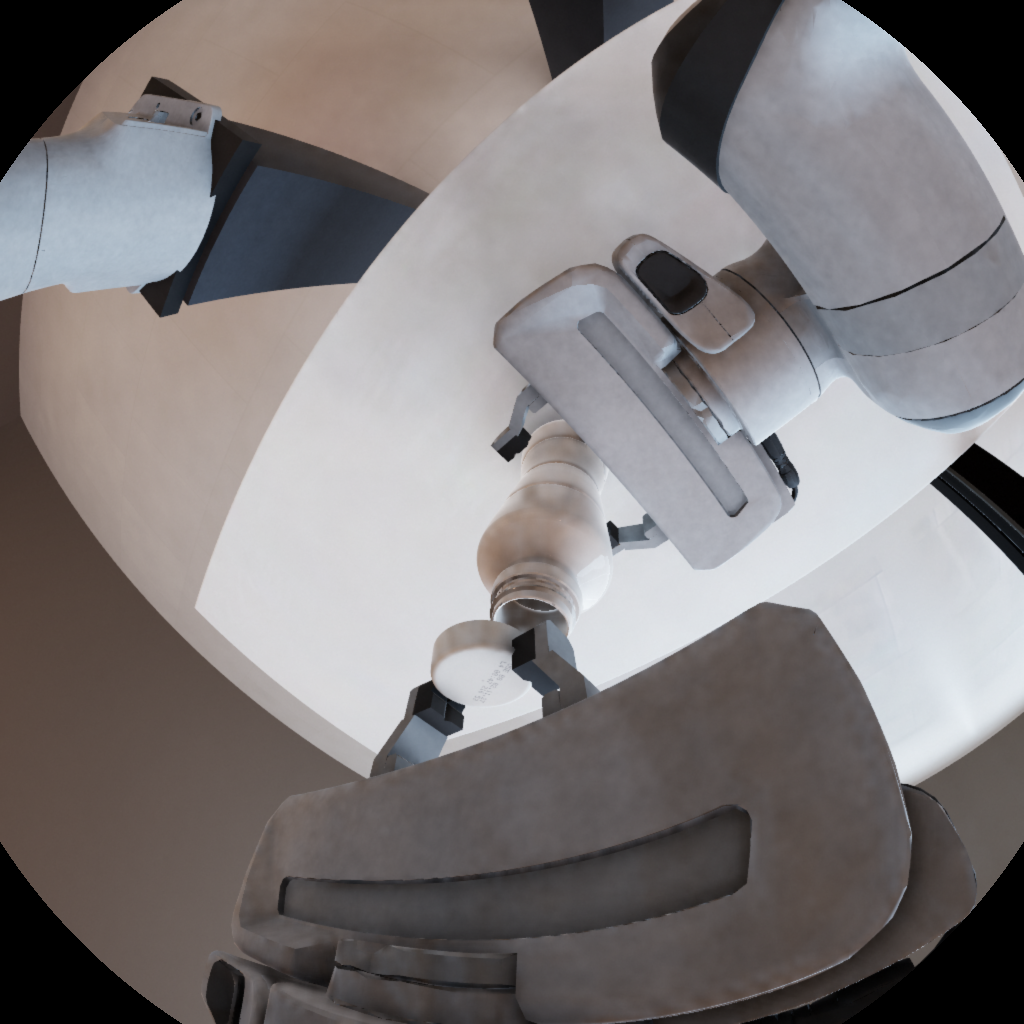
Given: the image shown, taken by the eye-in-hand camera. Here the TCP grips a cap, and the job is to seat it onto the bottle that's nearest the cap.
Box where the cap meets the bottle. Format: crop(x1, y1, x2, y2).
crop(390, 500, 610, 720)
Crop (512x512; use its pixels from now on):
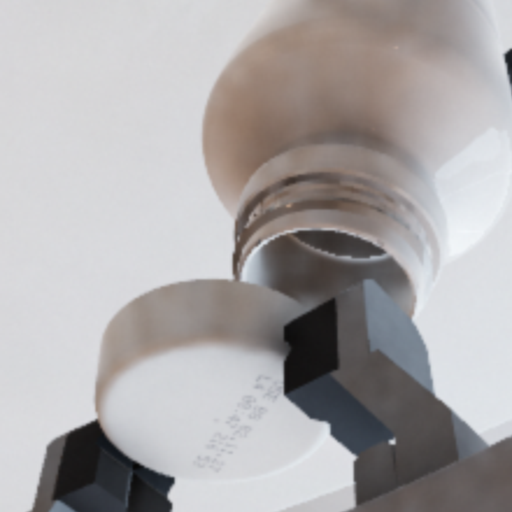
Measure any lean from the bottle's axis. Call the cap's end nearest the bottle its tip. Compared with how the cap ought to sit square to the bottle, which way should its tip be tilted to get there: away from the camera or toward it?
Toward it
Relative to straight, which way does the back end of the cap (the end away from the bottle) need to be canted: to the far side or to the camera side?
Far side
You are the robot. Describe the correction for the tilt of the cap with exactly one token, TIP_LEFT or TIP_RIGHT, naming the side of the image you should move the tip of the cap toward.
TIP_RIGHT
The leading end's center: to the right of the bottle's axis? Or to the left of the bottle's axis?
left
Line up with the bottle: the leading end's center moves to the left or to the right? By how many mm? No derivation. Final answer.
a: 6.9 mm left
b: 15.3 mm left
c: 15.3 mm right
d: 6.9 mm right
c
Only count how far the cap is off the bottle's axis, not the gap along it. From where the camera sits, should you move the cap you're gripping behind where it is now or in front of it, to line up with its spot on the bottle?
In front
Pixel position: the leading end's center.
(216,359)
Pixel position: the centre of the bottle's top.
(327,293)
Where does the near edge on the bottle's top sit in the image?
(349,227)
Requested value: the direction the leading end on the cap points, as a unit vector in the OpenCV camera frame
[-0.03, -0.48, 0.88]
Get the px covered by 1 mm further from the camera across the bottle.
3.9
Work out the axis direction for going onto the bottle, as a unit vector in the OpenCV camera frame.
[0.19, -0.50, 0.85]
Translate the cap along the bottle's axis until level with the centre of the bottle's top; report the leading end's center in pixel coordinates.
(240,285)
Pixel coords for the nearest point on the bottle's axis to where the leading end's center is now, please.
(310,370)
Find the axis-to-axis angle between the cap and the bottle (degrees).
13°
